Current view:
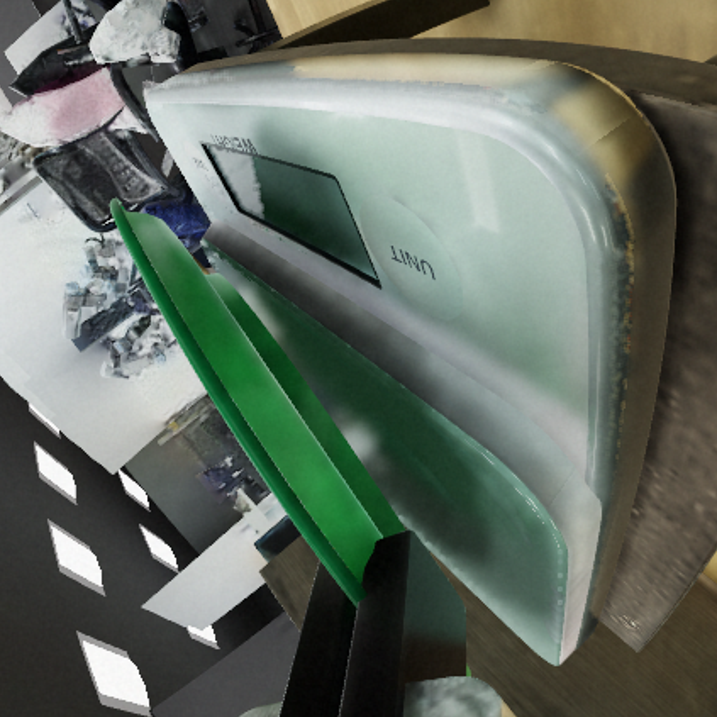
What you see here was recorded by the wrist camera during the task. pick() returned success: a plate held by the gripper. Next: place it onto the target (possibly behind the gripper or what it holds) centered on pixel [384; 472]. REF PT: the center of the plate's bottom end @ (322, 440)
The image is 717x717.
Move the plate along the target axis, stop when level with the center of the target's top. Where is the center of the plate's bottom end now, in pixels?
(347, 420)

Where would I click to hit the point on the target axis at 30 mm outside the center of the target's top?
(314, 532)

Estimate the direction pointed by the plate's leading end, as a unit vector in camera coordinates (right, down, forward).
[0.81, -0.55, 0.18]

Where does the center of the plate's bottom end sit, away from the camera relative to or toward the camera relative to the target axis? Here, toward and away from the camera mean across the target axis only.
toward

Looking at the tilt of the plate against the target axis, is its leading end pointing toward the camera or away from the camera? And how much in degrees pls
0°

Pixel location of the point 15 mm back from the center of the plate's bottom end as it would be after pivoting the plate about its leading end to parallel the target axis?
(284, 472)

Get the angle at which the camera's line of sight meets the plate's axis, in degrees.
86°

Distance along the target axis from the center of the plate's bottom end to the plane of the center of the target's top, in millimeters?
9.8 mm

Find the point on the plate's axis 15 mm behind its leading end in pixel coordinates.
(281, 468)

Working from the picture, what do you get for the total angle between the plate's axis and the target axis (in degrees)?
5°
